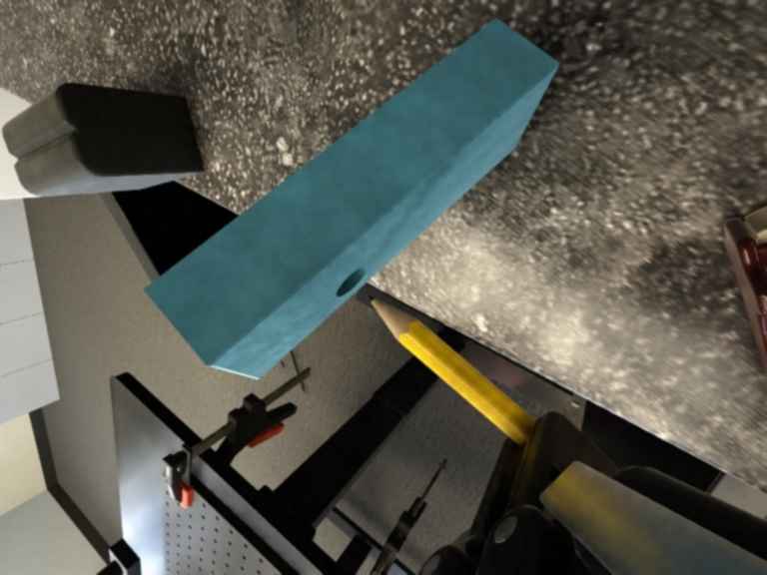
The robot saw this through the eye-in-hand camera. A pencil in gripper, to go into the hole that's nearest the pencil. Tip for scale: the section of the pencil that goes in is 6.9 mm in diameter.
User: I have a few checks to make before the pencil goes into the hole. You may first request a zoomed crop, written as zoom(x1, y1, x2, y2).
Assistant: zoom(290, 240, 440, 390)
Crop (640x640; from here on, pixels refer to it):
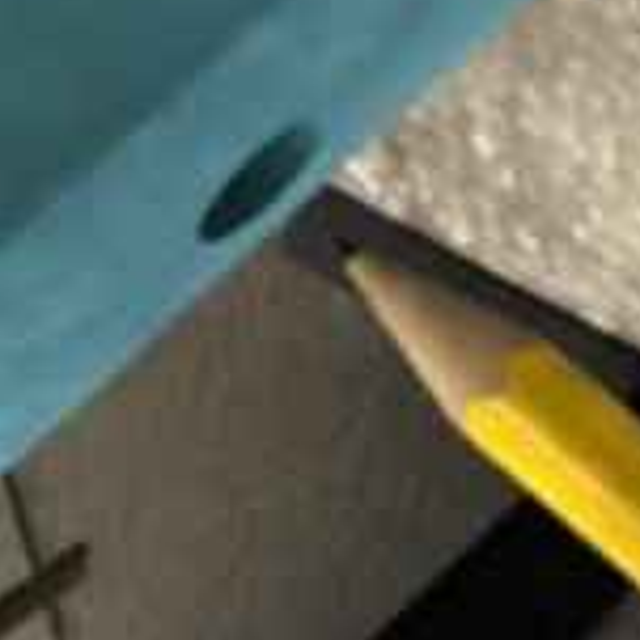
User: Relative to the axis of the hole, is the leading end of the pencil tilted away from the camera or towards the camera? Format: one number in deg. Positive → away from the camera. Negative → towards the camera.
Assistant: -7
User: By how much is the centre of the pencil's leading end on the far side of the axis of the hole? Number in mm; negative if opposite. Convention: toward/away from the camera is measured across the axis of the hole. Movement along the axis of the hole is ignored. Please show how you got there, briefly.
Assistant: Leading end at (327, 234), hole at (264, 178)
Gap along the axis ≈ 4.7 mm
Pushed straight in, it lands at (277, 183)
Its miss has a component of 11.9 px away from the camera
Scale that way ≈ 4.27 px/mm
Offset = 11.9 / 4.27 = 2.8 mm
Answer: 2.8
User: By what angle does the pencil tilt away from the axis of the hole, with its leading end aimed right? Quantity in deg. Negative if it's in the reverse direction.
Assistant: -4
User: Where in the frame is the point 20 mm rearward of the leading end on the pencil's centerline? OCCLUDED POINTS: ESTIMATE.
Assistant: (571, 442)
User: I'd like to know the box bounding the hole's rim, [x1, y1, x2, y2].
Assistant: [197, 112, 330, 243]
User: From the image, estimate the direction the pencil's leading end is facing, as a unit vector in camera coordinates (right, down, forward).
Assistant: [-0.76, -0.65, 0.08]
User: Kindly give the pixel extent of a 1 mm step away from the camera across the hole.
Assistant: 4.4
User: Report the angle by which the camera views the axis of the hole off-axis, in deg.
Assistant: 74°
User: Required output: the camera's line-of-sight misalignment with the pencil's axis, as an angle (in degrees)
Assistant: 84°
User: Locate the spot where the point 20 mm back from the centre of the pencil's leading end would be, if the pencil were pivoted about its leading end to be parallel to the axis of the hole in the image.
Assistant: (555, 462)
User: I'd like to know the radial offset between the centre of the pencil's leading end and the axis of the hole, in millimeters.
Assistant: 2.8 mm
